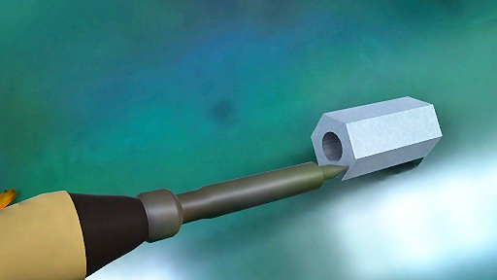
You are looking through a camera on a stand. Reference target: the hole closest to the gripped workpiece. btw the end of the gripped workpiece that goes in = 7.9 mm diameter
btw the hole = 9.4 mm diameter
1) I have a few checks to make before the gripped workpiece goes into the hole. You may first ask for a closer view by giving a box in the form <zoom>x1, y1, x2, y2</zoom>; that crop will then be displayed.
<zoom>270, 110, 420, 260</zoom>
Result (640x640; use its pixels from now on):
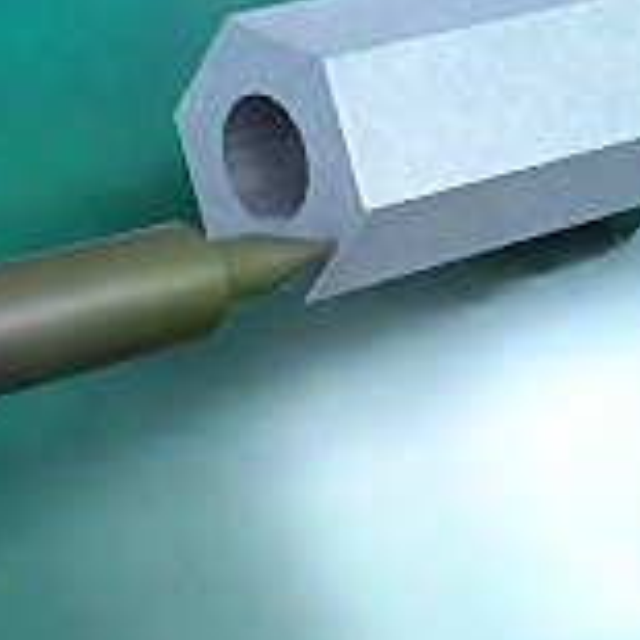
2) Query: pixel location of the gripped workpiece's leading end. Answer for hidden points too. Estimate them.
[318, 248]
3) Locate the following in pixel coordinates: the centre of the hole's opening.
[264, 159]
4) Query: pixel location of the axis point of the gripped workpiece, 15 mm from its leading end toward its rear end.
[149, 290]
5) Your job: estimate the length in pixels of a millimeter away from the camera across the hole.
8.8
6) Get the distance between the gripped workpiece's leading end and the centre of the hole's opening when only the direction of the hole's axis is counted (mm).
1.4 mm
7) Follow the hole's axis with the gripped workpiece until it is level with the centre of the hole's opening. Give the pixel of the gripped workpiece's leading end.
[333, 244]
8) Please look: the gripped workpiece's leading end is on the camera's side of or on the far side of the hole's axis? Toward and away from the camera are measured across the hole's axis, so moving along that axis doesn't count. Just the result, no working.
Camera's side
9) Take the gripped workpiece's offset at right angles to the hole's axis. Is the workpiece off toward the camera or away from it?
toward
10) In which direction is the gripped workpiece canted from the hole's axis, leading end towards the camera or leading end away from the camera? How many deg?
Away, 3.0°
